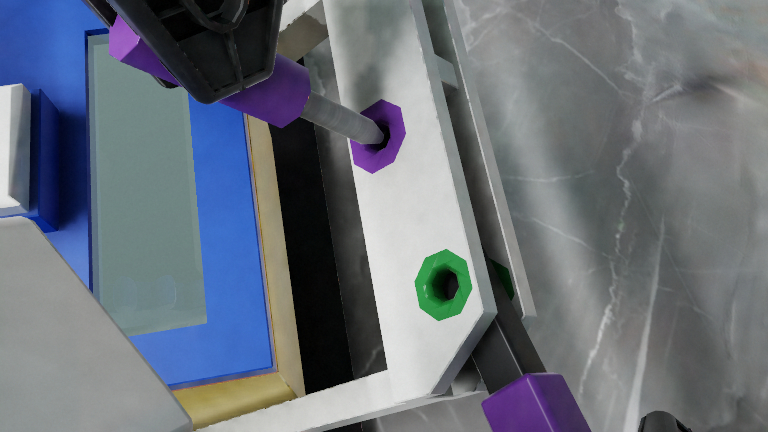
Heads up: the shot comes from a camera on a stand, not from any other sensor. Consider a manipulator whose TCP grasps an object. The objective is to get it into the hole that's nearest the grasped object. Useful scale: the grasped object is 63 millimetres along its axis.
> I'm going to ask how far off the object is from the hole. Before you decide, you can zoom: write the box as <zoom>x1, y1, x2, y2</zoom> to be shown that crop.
<zoom>270, 50, 420, 200</zoom>
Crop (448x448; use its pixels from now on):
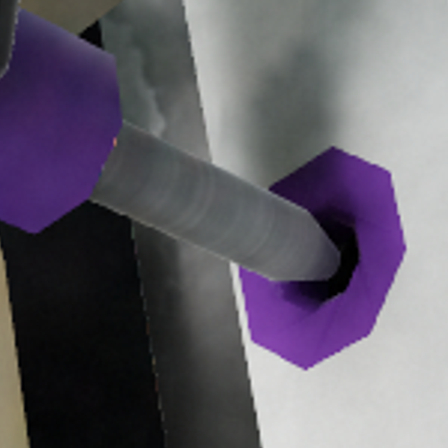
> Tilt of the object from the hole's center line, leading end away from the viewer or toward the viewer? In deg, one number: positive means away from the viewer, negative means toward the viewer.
-1
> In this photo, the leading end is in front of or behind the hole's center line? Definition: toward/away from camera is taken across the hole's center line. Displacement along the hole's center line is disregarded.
in front
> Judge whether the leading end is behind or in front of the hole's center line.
in front
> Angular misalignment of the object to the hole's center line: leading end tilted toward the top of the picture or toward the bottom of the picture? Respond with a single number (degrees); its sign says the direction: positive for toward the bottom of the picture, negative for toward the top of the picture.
3
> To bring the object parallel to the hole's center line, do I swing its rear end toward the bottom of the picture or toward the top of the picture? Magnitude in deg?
3° down
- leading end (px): x=330, y=264
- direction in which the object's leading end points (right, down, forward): [0.65, 0.22, 0.72]
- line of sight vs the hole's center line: 46°
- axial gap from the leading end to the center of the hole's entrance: 1 mm
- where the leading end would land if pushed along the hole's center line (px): x=339, y=267
